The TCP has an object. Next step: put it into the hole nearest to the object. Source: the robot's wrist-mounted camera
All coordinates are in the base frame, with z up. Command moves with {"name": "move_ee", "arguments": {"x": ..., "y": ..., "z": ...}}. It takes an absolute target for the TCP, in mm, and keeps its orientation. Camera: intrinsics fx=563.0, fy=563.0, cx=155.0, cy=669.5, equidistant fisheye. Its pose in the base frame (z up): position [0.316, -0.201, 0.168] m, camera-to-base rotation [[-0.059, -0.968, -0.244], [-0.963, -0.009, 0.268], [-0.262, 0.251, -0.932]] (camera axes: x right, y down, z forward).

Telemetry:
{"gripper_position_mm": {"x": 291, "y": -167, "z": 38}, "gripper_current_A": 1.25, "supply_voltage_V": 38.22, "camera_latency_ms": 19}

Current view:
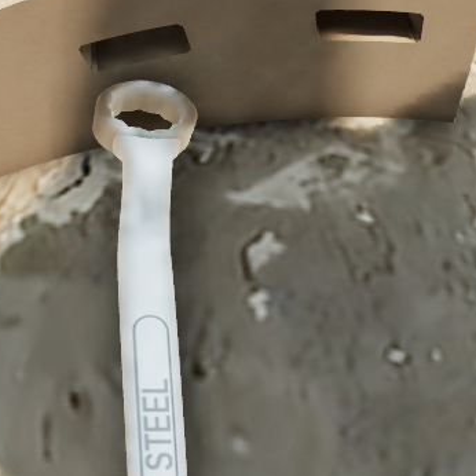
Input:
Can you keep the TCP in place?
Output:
{"name": "move_ee", "arguments": {"x": 291, "y": -167, "z": 38}}
